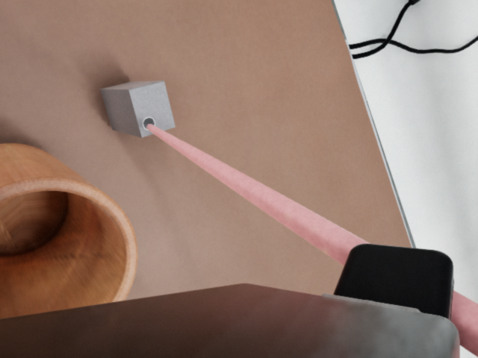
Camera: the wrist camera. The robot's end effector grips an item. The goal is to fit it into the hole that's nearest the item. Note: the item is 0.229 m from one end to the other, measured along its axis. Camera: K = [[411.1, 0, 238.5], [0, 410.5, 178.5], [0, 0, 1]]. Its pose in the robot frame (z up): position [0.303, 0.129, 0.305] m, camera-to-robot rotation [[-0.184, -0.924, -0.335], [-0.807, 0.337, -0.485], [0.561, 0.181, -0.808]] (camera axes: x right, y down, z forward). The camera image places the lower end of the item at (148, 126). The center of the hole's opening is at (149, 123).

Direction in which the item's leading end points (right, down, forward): [-0.48, -0.29, 0.83]
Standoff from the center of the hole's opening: 1 mm
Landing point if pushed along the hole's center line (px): (148, 126)
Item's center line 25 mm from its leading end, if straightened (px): (165, 129)
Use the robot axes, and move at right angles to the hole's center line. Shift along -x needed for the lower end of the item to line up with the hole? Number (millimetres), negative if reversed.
-1
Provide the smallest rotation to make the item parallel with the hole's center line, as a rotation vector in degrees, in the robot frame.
[6, 5, 0]
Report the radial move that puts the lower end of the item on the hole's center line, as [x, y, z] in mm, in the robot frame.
[1.4, -1.0, 0.0]
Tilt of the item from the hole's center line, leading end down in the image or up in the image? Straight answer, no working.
Up
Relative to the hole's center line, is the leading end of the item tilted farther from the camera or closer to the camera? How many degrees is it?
3.6 degrees farther
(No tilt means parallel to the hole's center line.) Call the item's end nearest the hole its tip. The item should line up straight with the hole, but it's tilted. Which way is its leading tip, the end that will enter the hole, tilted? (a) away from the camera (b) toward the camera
a
